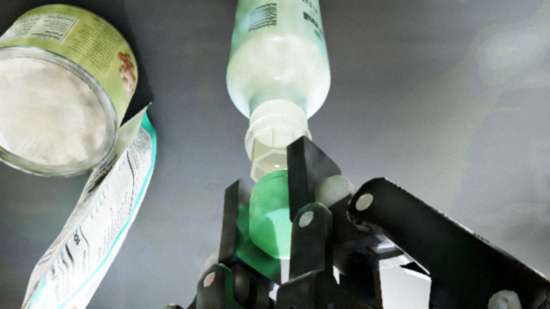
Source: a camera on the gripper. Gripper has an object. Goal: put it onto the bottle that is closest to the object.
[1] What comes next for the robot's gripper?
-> Move the object 2.8 mm left and 4.3 mm toward the camera. Then guide it straight on.
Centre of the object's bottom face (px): (286, 197)
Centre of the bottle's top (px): (278, 172)
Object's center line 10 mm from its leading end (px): (287, 216)
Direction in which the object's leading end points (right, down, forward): [0.00, -0.60, 0.80]
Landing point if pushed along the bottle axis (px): (286, 181)
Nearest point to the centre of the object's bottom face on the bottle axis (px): (278, 187)
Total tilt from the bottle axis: 0°
